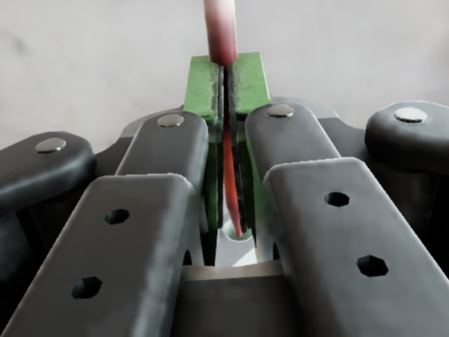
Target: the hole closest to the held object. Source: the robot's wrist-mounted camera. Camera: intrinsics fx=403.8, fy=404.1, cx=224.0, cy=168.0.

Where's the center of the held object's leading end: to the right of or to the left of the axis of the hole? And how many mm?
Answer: 0.7 mm right
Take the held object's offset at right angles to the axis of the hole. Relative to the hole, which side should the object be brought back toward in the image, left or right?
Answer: Left
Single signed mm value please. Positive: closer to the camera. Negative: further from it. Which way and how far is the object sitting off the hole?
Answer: 4.3
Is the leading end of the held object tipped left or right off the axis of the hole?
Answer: Right
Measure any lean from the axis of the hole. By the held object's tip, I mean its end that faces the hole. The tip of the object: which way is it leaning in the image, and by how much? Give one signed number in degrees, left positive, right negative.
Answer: -8°
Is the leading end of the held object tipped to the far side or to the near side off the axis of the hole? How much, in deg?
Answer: 4° to the far side
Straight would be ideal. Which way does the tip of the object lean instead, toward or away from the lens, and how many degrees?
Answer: Away from the lens, 4°
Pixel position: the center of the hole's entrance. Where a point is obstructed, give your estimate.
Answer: [238, 229]
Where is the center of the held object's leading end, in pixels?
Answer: [239, 236]
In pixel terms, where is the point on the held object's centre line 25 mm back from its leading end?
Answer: [234, 187]
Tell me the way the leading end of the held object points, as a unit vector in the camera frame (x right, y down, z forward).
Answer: [0.08, 0.75, 0.66]
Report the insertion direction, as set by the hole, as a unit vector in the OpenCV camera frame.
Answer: [-0.07, 0.78, 0.62]
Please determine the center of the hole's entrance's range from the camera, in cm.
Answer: 15.4 cm
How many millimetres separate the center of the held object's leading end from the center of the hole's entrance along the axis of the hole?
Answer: 1.2 mm
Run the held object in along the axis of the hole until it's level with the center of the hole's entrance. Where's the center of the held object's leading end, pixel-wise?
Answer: [239, 238]
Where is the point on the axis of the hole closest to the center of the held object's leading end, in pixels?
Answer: [238, 227]
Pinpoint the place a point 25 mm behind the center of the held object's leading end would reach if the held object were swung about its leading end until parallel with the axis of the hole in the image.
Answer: [246, 185]
